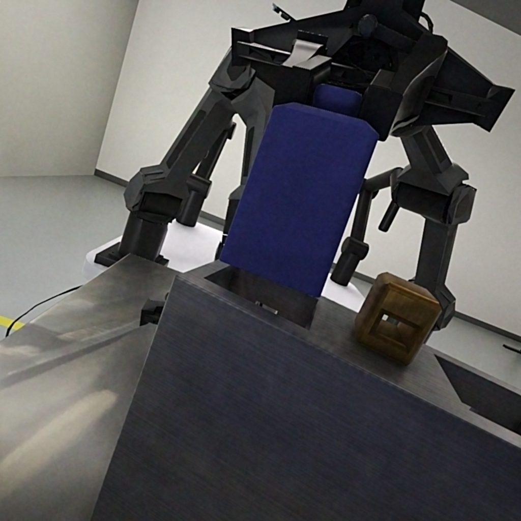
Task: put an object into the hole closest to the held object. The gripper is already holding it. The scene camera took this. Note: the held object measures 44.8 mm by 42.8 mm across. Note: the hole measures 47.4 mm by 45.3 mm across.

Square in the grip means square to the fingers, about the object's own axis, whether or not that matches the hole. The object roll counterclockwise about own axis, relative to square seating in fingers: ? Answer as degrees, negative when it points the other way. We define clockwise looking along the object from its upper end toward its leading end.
-1
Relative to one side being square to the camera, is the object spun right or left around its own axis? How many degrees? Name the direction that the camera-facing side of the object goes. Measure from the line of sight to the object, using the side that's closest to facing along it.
8° left
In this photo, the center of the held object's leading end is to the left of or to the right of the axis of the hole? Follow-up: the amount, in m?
0.0004 m right
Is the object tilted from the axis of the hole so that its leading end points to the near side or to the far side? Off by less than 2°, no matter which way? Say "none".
near side
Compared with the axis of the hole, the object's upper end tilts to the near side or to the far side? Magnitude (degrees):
12° to the far side
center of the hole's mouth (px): [268, 289]
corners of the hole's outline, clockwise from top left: [203, 277], [239, 261], [319, 299], [308, 330]
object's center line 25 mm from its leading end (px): [292, 227]
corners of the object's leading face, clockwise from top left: [215, 259], [241, 262], [321, 292], [319, 298]
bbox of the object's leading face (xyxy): [215, 259, 321, 298]
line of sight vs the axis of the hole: 72°
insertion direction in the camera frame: [-0.37, 0.90, 0.24]
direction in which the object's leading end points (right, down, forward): [-0.34, 0.94, 0.03]
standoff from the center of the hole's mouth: 0.0064 m
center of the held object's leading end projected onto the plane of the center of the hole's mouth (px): [269, 290]
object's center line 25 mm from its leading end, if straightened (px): [295, 228]
